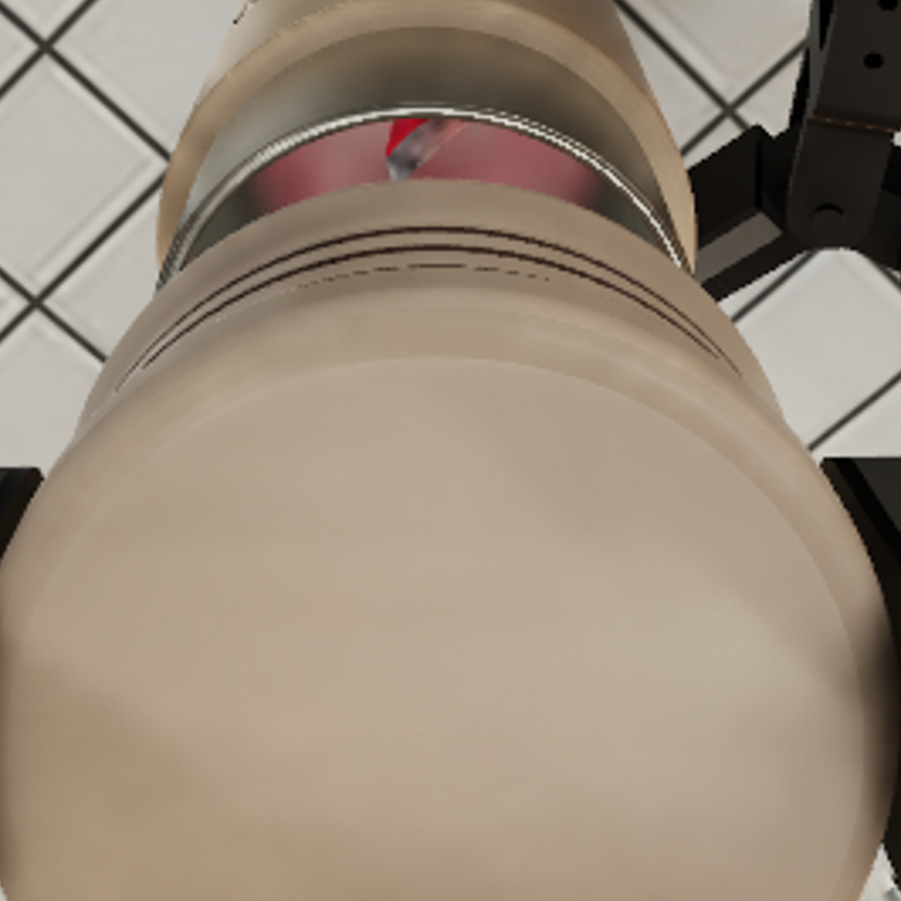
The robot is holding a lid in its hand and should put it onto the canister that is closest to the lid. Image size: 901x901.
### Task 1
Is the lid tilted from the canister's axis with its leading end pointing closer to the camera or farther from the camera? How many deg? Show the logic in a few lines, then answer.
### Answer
If it were straight, the lid would be seen about 36° from end-on
It's seen about 29° from end-on
Its tail end leans 36 - 29 = 7° closer to the camera, so its leading end points farther from the camera
Answer: farther, 7°
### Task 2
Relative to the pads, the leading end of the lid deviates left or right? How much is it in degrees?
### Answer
0°
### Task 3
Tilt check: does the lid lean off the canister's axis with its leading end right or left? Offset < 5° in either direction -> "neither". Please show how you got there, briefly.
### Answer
Leading end at [432, 531]
30 mm back along its center line: [436, 758]
If it were straight, that would be at [434, 808]
The difference has a component of 2.9 px right
At about 14.69 px/mm, that's 2.9 / 14.69 = 0.2 mm
Its tail end leans asin(0.2 / 30) = 0° that way
Answer: neither
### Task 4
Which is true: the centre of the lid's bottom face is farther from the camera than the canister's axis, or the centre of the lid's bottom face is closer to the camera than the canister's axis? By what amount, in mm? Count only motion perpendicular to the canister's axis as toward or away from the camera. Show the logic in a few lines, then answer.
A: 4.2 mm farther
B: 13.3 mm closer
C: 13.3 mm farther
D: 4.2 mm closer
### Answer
Leading end at [432, 531], canister at [426, 364]
Gap along the axis ≈ 21.2 mm
Pushed straight on, it lands at [431, 401]
Its miss has a component of 36.6 px farther from the camera
Scale that way ≈ 8.7 px/mm
Offset = 36.6 / 8.7 = 4.2 mm
Answer: A
